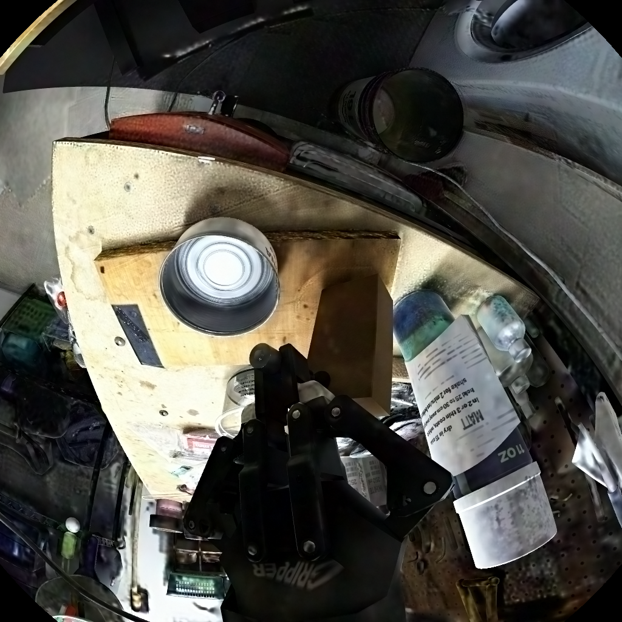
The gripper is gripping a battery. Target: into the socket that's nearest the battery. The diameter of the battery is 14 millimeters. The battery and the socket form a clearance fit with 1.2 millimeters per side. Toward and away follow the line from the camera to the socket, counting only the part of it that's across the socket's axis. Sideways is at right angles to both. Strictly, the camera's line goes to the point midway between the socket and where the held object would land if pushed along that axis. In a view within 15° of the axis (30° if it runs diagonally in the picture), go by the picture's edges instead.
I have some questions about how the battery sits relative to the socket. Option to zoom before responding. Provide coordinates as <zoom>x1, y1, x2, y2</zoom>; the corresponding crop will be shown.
<zoom>250, 330, 350, 430</zoom>
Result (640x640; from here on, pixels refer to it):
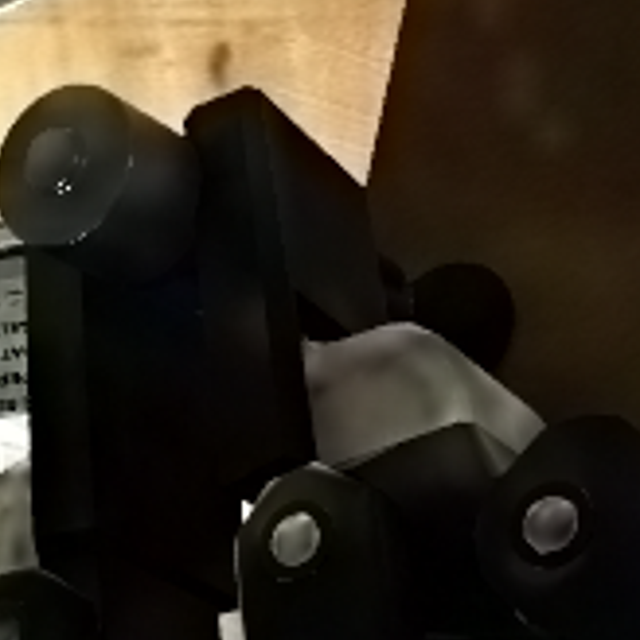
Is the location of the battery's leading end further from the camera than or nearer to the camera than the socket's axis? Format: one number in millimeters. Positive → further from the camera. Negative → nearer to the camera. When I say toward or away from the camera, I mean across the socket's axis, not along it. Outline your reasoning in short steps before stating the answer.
Leading end at x=354, y=316, socket at x=442, y=334
Gap along the axis ≈ 5.3 mm
Pushed straight in, it lands at x=382, y=338
Its miss has a component of 43.8 px further from the camera
Scale that way ≈ 7.29 px/mm
Offset = 43.8 / 7.29 = 6.0 mm
=> 6.0
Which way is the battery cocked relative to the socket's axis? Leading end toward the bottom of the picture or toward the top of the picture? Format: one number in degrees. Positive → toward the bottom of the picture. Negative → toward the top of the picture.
-6
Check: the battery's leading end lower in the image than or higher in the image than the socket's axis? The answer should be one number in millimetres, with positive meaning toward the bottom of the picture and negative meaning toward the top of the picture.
4.1
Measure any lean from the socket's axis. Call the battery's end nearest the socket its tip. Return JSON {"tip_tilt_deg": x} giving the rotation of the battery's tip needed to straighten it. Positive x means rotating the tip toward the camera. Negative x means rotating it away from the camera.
{"tip_tilt_deg": 12}
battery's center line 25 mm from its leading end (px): x=221, y=248
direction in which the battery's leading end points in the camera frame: [0.46, 0.44, 0.77]
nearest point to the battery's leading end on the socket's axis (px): x=414, y=311
